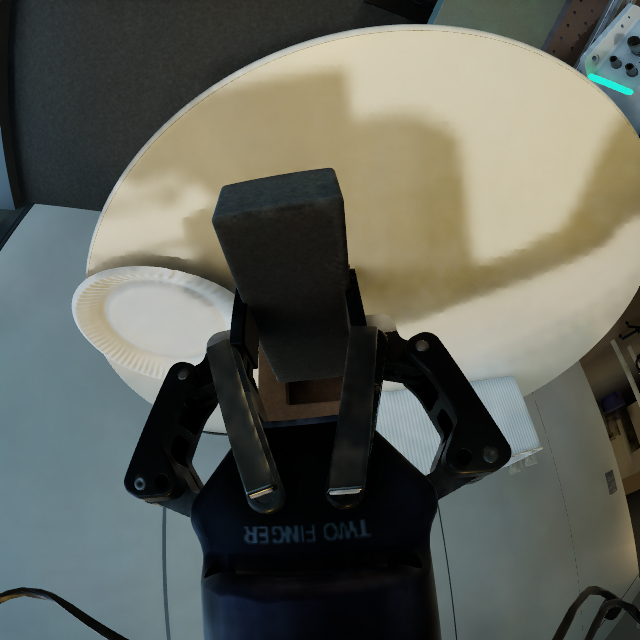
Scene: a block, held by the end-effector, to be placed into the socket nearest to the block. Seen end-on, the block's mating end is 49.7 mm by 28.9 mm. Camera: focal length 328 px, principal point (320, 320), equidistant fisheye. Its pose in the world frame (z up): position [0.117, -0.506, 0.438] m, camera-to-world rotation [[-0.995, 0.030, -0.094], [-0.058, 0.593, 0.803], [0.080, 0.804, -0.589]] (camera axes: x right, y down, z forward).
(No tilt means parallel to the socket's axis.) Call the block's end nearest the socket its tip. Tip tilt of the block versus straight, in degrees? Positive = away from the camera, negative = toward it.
-3°
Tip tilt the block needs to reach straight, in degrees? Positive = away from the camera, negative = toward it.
+3°
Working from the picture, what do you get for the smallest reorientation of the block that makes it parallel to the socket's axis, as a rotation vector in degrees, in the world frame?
[-3, 0, -1]
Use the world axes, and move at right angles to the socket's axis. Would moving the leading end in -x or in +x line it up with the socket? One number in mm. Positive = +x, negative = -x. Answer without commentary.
-1.1
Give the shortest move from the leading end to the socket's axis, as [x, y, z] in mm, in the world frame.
[-1.1, -0.2, 2.2]
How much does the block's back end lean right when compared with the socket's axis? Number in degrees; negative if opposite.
0
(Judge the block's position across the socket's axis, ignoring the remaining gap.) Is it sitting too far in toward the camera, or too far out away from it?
Too far out away from it
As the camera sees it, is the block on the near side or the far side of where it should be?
the far side
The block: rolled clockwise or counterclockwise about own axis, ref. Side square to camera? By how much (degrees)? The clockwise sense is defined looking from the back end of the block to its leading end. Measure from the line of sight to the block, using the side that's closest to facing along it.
6° clockwise
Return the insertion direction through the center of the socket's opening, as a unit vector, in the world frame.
[-0.15, 0.99, 0.00]
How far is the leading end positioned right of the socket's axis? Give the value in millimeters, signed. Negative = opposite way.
-0.9
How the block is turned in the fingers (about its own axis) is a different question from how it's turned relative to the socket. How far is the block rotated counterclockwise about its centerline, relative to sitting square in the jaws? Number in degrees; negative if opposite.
1
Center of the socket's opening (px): (320, 382)
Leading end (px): (314, 361)
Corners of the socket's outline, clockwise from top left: (284, 367), (352, 360), (358, 398), (285, 406)
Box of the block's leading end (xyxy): [277, 339, 354, 385]
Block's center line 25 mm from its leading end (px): (309, 340)
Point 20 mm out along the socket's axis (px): (317, 370)
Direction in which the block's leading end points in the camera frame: [0.10, 0.62, 0.78]
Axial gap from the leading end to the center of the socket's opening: 28.7 mm
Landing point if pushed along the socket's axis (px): (318, 380)
